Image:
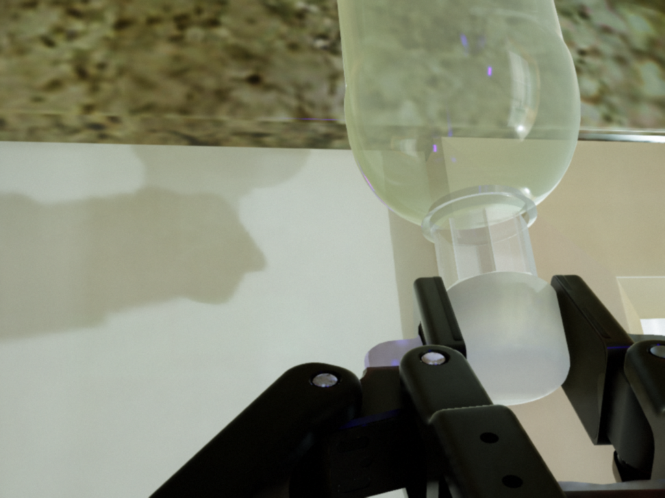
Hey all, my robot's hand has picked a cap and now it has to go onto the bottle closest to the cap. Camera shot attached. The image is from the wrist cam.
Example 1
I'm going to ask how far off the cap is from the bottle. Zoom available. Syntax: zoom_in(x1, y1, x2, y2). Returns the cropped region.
zoom_in(390, 220, 590, 420)
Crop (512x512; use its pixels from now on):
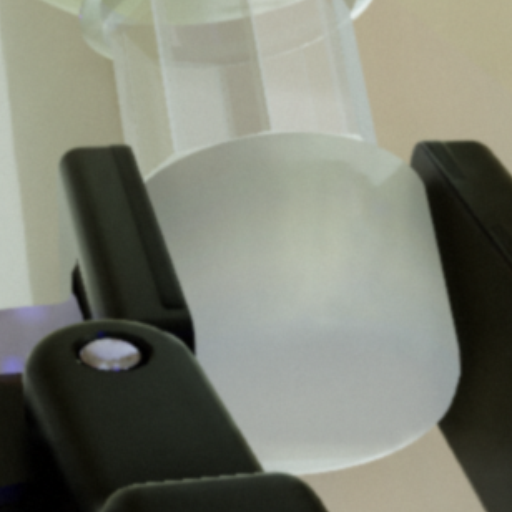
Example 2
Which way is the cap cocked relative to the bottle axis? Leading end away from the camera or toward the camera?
Away
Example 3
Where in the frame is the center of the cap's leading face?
(270, 222)
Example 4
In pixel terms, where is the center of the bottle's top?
(255, 175)
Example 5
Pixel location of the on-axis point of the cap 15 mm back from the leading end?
(294, 367)
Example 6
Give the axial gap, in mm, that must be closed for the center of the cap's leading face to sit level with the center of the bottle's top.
4.7 mm
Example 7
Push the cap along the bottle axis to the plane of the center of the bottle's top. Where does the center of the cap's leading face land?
(262, 174)
